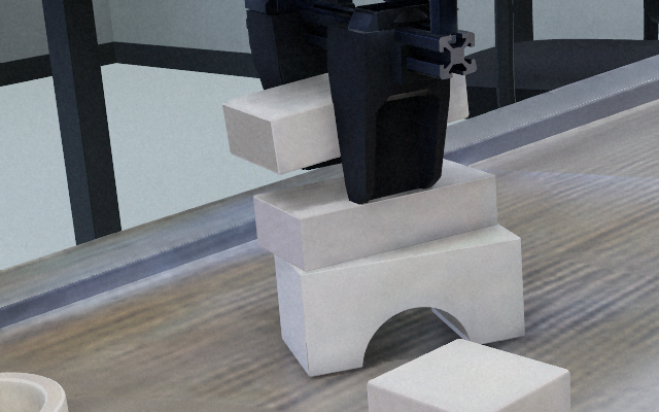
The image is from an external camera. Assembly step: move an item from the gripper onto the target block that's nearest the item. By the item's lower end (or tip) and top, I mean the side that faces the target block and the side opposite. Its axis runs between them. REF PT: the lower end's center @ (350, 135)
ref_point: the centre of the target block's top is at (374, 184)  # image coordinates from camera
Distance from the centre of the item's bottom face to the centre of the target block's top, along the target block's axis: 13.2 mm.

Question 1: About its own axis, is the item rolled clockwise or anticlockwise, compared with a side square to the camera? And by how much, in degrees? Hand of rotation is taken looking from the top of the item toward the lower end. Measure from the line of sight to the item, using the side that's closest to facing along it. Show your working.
Across its lower end, its midline runs from (253, 165) to (440, 109)
Square to the camera, that would run from (241, 150) to (460, 121)
So it's rolled about 30° anticlockwise
So: 30° anticlockwise
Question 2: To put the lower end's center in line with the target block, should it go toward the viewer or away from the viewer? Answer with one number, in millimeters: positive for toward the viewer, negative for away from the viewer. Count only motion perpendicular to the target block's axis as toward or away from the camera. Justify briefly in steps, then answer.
Lower end at (350, 135), target block at (374, 184)
Gap along the axis ≈ 13.2 mm
Pushed straight on, it lands at (354, 182)
Its miss has a component of 4.1 px away from the viewer
Scale that way ≈ 0.94 px/mm
Offset = 4.1 / 0.94 = 4.4 mm
So: 4.4
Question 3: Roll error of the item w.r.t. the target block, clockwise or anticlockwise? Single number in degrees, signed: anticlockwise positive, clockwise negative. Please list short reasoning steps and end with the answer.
Across its lower end, its midline runs from (253, 165) to (440, 109)
Matched to the target block, that would run from (251, 164) to (443, 109)
So it's rolled about 3° anticlockwise
So: 3
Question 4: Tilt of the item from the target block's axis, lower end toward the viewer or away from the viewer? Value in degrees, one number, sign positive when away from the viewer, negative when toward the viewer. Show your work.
Lower end at (350, 135)
10 mm back along its center line: (346, 100)
If it were straight, that would be at (348, 100)
The difference has a component of 0.5 px toward the viewer
At about 0.71 px/mm, that's 0.5 / 0.71 = 0.7 mm
Its top leans asin(0.7 / 10) = 4° that way, so its lower end points away from the viewer
So: 4
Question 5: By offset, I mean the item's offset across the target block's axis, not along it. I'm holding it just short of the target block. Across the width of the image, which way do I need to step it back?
To the right.
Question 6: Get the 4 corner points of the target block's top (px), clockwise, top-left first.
(251, 195), (438, 155), (497, 174), (300, 218)
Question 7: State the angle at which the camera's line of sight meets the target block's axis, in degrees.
75
